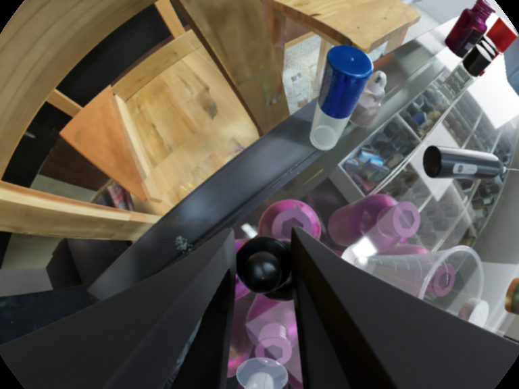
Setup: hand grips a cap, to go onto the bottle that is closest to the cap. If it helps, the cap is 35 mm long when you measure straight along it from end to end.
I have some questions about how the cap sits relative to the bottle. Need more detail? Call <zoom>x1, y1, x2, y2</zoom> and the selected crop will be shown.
<zoom>190, 180, 330, 320</zoom>
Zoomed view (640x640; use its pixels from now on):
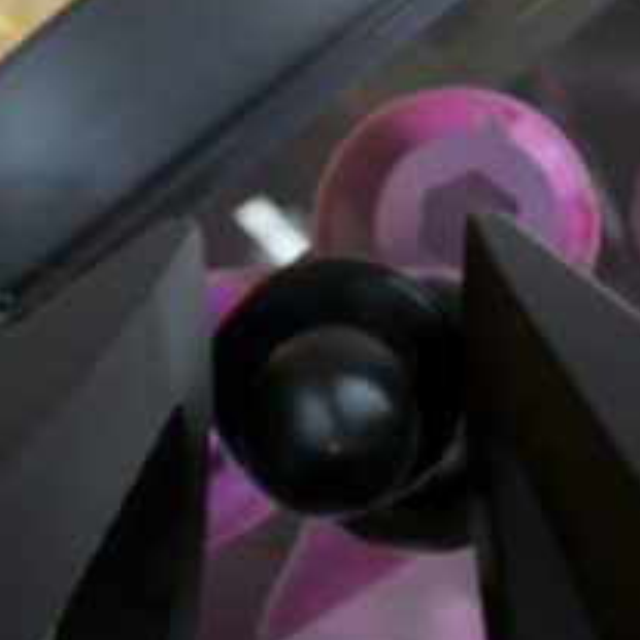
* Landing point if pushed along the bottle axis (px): (344, 363)
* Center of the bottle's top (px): (422, 465)
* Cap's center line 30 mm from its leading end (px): (327, 432)
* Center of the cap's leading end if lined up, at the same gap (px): (421, 472)
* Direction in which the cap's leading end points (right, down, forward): [0.05, 0.17, 0.98]
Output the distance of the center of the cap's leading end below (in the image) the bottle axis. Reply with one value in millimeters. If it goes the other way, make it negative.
-10
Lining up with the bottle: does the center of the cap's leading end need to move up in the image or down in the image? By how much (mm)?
Down, 10 mm
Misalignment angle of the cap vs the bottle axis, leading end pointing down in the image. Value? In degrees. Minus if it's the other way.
-0.3
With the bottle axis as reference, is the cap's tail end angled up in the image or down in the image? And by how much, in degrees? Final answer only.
Down, 0.3°
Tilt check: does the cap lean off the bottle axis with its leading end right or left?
Left
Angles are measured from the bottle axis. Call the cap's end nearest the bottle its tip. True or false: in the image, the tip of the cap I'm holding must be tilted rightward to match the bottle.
True
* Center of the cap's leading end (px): (341, 368)
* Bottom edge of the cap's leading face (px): (340, 480)
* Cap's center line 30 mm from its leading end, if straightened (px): (296, 430)
